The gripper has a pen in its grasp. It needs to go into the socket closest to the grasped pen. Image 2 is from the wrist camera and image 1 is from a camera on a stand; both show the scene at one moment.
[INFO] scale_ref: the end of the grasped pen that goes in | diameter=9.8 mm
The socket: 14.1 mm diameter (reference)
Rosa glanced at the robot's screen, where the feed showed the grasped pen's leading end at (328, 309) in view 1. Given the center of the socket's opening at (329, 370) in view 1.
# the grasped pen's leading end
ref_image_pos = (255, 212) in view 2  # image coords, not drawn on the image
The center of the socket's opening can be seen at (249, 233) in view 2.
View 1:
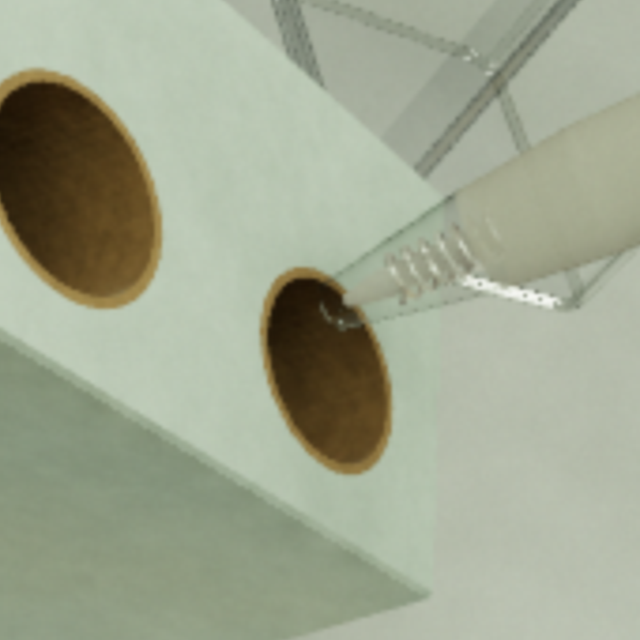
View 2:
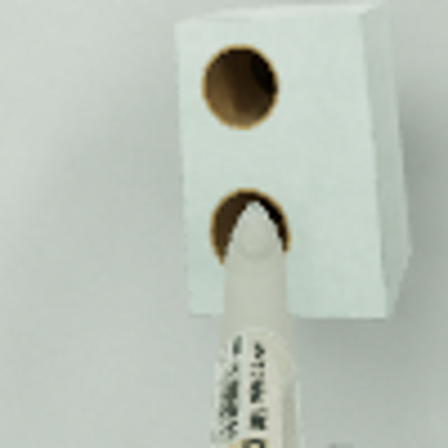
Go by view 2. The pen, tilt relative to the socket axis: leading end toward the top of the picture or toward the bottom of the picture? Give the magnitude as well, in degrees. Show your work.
Leading end at (255, 212)
50 mm back along its center line: (256, 347)
If it were straight, that would be at (175, 297)
The difference has a component of 46.0 px toward the bottom of the picture
At about 7.96 px/mm, that's 46.0 / 7.96 = 5.8 mm
Its back end leans asin(5.8 / 50) = 7° that way, so its leading end points toward the top of the picture
=> Up, 7°
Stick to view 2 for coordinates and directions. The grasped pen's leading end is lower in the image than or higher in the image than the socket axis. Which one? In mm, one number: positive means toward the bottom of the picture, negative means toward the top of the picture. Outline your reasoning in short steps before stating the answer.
Leading end at (255, 212), socket at (249, 233)
Gap along the axis ≈ 2.8 mm
Pushed straight in, it lands at (258, 209)
Its miss has a component of 24.9 px toward the top of the picture
Scale that way ≈ 5.82 px/mm
Offset = 24.9 / 5.82 = 4.3 mm
=> -4.3
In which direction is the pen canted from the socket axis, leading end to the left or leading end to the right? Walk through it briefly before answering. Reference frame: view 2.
Leading end at (255, 212)
50 mm back along its center line: (256, 347)
If it were straight, that would be at (175, 297)
The difference has a component of 78.0 px to the right
At about 6.98 px/mm, that's 78.0 / 6.98 = 11.2 mm
Its back end leans asin(11.2 / 50) = 13° that way, so its leading end points to the left
=> Left
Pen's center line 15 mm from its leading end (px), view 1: (518, 223)
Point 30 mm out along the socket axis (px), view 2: (206, 281)
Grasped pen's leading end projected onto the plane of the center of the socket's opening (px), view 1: (295, 320)
